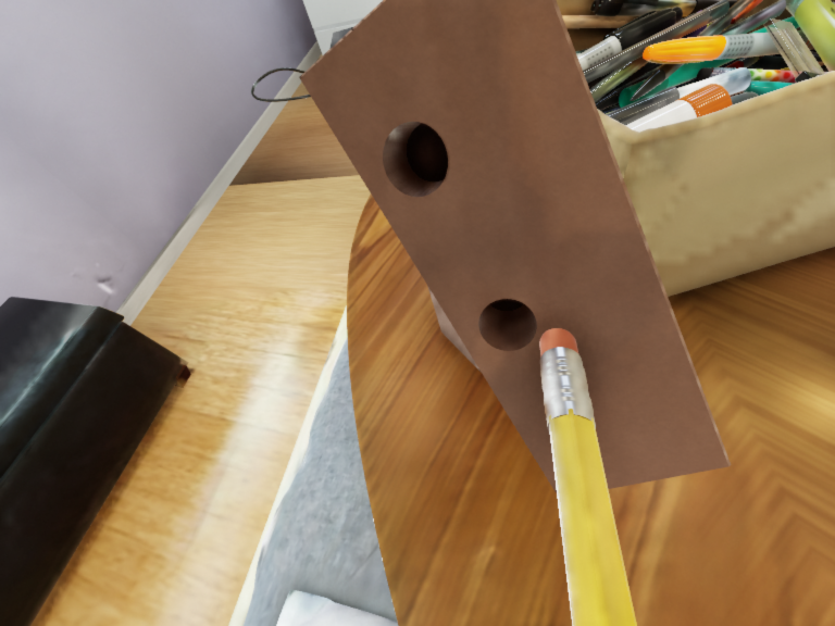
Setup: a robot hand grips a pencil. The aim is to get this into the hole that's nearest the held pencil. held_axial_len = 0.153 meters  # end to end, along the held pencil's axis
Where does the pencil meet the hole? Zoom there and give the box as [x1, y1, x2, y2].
[400, 230, 680, 510]
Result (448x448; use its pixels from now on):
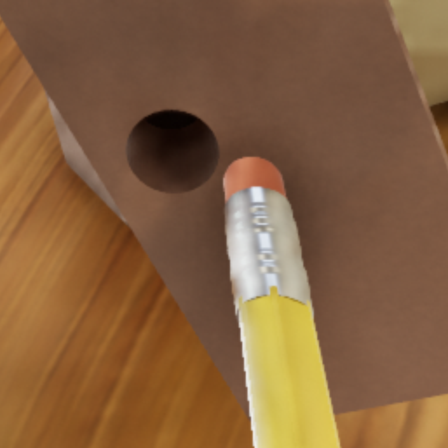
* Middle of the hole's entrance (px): x=171, y=153
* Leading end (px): x=251, y=172
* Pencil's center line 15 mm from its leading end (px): x=268, y=280
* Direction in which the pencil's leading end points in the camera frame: [0.15, -0.70, 0.70]
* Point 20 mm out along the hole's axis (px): x=174, y=241
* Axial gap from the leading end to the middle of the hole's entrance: 0.0089 m
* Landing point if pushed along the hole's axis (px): x=242, y=138
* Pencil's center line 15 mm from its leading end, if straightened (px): x=271, y=250

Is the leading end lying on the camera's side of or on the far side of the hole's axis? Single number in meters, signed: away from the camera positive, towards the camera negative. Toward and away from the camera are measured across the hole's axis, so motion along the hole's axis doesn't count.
-0.0009

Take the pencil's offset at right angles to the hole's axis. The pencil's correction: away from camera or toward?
Away from the camera.

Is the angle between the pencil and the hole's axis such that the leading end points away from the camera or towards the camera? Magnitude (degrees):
17° towards

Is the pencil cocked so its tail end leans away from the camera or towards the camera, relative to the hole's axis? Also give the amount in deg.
17° away
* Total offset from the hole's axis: 0.0095 m
